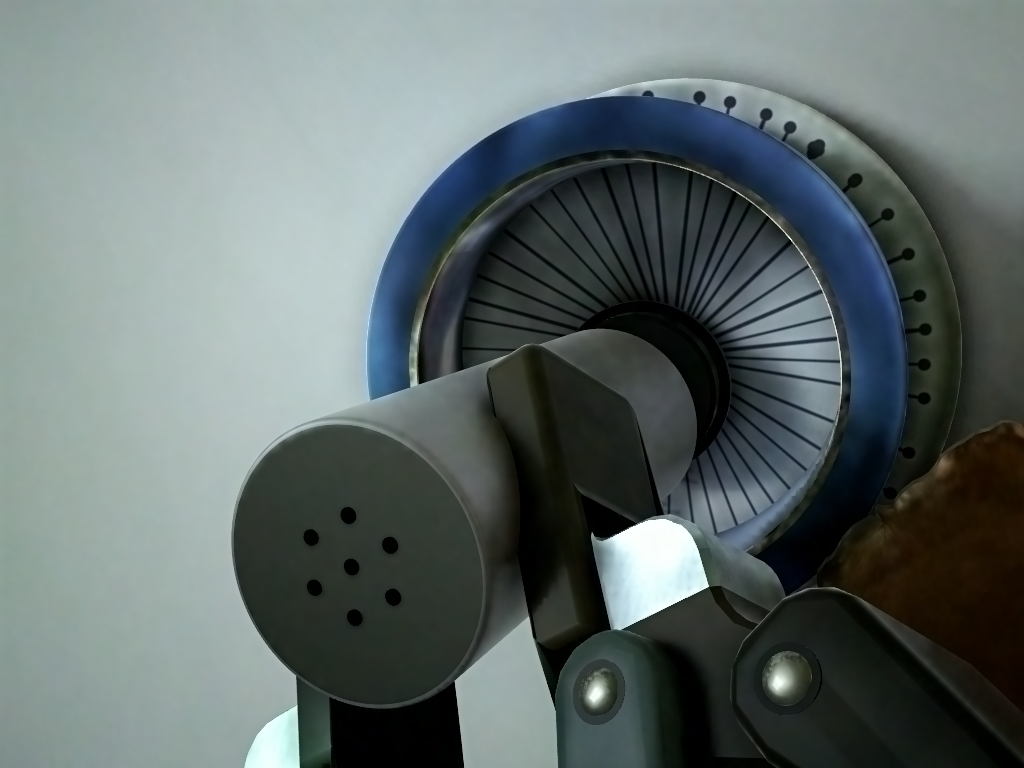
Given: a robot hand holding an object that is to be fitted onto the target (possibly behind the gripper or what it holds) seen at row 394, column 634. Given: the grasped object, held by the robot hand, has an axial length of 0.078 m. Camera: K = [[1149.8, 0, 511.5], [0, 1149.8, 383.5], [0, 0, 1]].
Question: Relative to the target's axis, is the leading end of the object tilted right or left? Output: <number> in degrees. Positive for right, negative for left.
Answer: 6

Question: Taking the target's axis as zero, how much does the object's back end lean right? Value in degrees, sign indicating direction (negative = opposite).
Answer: -6

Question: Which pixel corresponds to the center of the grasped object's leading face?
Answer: (603, 423)

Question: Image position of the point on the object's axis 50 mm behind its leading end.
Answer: (471, 499)

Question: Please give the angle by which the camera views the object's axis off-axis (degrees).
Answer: 23 degrees

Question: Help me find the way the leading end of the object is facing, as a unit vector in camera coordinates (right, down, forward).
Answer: [0.41, -0.16, 0.90]

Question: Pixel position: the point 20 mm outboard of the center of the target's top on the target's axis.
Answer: (611, 414)

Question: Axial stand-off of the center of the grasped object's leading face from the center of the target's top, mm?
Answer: 25.3 mm

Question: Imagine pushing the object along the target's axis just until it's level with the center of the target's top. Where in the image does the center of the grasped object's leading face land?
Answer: (634, 396)

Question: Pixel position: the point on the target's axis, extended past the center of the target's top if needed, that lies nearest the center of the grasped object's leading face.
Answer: (604, 420)
